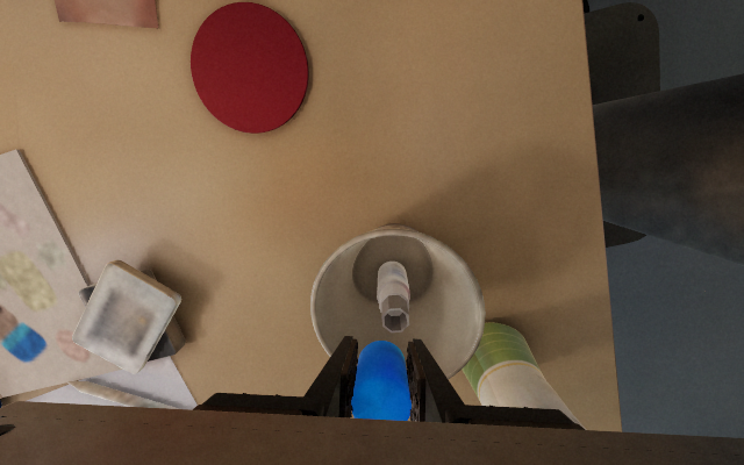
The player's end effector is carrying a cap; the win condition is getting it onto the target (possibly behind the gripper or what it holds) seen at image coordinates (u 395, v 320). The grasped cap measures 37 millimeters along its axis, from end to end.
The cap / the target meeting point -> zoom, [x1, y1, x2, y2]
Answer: [280, 250, 480, 450]
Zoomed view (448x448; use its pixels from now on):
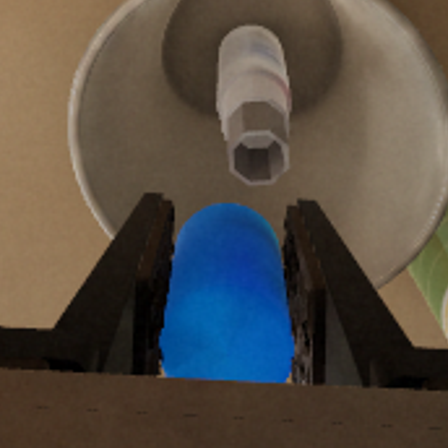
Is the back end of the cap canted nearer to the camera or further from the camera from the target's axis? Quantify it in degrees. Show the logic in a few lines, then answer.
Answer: If it were straight, the cap would be seen about 37° from end-on
It's seen about 26° from end-on
Its back end leans 37 - 26 = 11° nearer to the camera, so its leading end points further from the camera
Answer: 11 deg nearer
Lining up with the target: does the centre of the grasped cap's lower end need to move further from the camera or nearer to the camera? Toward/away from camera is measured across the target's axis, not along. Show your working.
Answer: Leading end at (227,253), target at (258,158)
Gap along the axis ≈ 47.4 mm
Pushed straight on, it lands at (227,147)
Its miss has a component of 11.5 px nearer to the camera
Scale that way ≈ 3.07 px/mm
Offset = 11.5 / 3.07 = 3.7 mm
Answer: Further
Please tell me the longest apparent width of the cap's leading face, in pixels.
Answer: 106
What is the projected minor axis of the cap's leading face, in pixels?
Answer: 101
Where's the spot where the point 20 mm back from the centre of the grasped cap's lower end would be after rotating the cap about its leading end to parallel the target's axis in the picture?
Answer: (227,318)
